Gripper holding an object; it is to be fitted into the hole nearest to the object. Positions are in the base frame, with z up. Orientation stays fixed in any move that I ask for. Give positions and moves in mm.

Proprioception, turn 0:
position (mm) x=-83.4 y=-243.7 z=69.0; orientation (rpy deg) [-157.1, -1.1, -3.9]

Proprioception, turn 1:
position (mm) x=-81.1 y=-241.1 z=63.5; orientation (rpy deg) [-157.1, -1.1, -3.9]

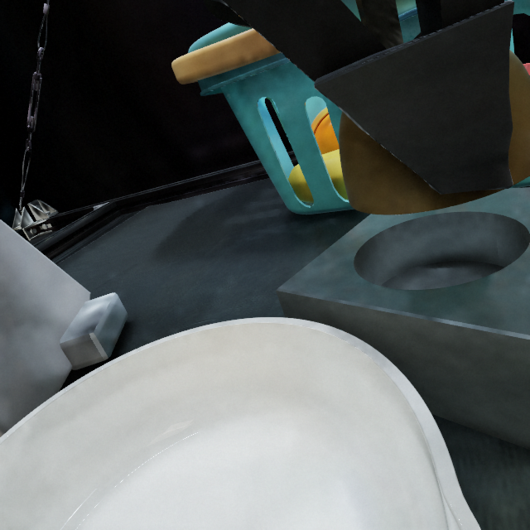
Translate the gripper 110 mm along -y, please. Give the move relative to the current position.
x=0.0 y=-110.0 z=0.0
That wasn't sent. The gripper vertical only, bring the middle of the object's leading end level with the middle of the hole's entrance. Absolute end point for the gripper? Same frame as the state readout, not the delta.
x=-81.1 y=-241.1 z=37.0
